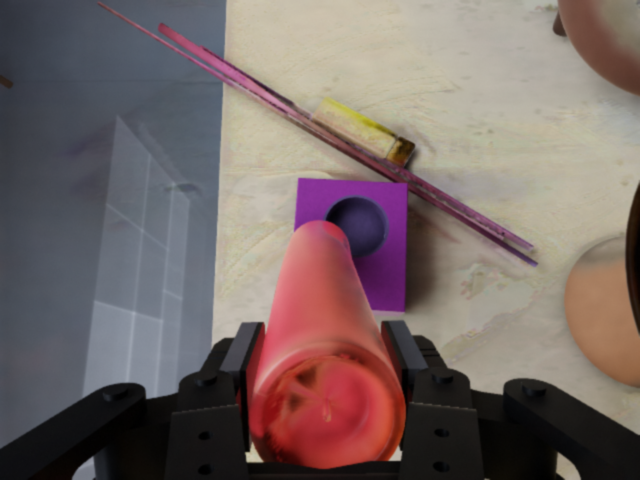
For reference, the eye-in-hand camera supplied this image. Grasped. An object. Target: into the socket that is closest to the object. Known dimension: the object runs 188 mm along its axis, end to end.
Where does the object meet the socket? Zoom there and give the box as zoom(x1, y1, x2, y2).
zoom(160, 60, 470, 370)
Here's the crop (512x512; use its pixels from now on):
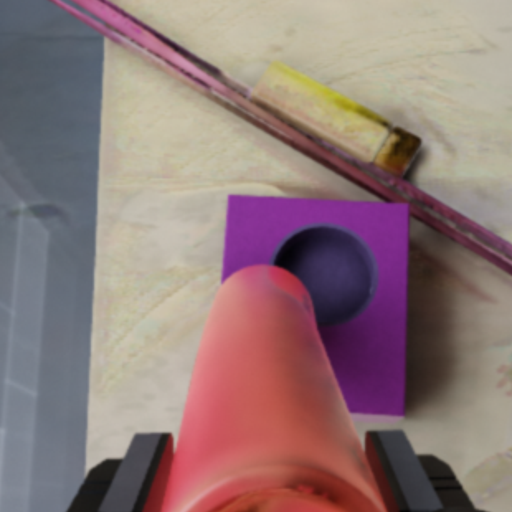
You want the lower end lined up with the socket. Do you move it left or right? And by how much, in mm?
right, 22.9 mm
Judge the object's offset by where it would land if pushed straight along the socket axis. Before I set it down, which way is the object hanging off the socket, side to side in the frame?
Left
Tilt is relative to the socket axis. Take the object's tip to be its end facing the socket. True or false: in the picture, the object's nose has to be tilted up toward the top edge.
False
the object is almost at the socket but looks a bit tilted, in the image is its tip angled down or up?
its tip is angled up.
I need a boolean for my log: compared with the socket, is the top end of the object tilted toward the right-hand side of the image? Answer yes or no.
yes
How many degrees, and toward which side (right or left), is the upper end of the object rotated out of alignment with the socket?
2° to the right
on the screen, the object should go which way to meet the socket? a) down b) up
b
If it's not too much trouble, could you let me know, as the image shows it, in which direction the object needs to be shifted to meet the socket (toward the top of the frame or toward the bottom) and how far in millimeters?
Toward the top of the frame, 17.2 mm
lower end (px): (262, 313)
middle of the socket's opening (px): (323, 274)
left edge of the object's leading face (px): (212, 314)
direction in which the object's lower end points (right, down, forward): [-0.02, -0.18, 0.98]
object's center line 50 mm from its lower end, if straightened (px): (258, 278)
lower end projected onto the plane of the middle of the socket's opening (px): (263, 318)
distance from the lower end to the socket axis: 28.7 mm
